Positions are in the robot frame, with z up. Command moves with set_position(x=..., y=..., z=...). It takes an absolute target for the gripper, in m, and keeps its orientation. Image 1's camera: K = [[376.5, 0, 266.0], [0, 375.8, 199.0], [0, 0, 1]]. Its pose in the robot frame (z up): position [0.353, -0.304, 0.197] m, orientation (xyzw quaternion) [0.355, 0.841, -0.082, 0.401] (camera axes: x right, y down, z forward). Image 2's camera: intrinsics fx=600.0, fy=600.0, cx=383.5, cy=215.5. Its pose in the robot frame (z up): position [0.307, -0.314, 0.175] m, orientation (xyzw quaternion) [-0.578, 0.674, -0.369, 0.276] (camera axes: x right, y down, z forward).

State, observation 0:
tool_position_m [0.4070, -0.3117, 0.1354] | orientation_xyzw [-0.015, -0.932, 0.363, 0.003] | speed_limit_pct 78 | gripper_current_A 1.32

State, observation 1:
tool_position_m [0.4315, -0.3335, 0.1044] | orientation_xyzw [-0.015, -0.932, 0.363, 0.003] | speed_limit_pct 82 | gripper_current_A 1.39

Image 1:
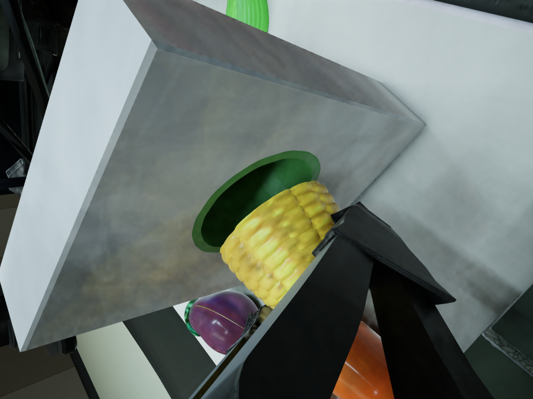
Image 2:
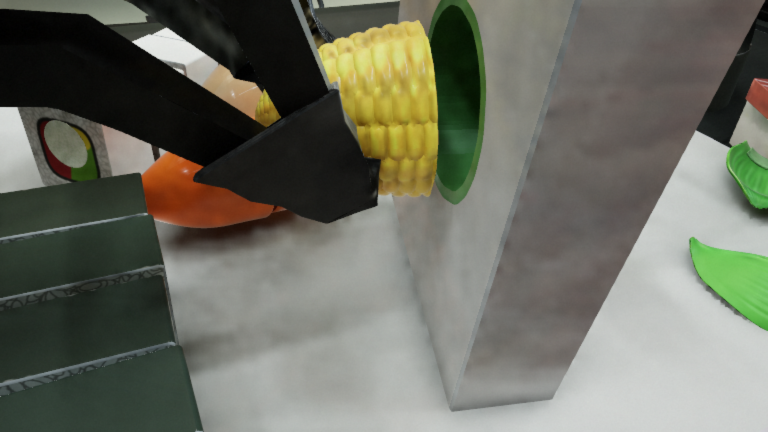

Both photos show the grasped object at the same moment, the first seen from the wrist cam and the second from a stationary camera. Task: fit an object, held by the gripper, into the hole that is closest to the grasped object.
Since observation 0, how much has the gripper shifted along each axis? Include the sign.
[0.0245, -0.0218, -0.0310]
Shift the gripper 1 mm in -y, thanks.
set_position(x=0.4315, y=-0.3345, z=0.1044)
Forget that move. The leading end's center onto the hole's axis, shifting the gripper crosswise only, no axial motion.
set_position(x=0.4290, y=-0.3335, z=0.1078)
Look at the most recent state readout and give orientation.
[-0.015, -0.932, 0.363, 0.003]
